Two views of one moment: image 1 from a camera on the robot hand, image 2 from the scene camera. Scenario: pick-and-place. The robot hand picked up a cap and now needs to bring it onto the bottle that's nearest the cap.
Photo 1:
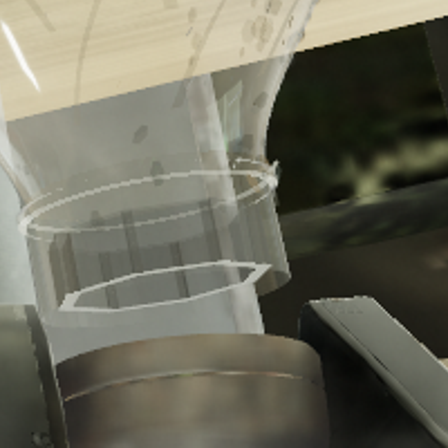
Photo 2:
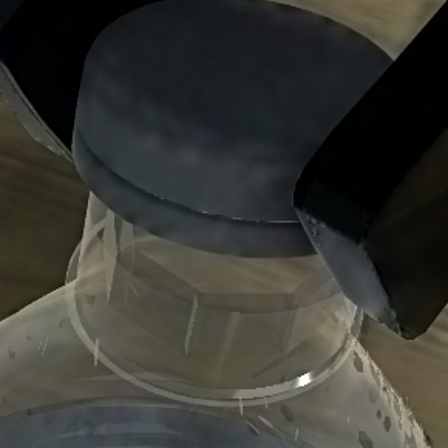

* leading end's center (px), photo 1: [178, 367]
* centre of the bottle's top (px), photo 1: [163, 288]
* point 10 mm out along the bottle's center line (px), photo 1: [184, 392]
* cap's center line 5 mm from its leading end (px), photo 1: [185, 420]
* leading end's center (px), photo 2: [240, 165]
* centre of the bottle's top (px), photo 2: [234, 222]
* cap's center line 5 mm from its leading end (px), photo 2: [250, 114]
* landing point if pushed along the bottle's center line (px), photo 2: [225, 232]
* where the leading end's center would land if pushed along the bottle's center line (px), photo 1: [163, 290]
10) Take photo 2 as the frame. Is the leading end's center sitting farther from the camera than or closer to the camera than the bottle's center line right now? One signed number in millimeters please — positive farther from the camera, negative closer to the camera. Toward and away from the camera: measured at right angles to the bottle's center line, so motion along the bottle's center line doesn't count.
-1.4
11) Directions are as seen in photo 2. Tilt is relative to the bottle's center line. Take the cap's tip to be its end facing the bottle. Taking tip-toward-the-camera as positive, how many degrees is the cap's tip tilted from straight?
7 degrees
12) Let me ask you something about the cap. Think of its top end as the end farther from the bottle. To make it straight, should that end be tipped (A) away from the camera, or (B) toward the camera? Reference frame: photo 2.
B
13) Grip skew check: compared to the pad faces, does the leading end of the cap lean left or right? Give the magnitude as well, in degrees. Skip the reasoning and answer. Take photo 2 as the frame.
1° left
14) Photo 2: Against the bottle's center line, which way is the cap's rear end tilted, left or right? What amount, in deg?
2° left
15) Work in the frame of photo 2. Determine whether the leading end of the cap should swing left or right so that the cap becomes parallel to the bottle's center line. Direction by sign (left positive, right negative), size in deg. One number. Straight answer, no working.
2
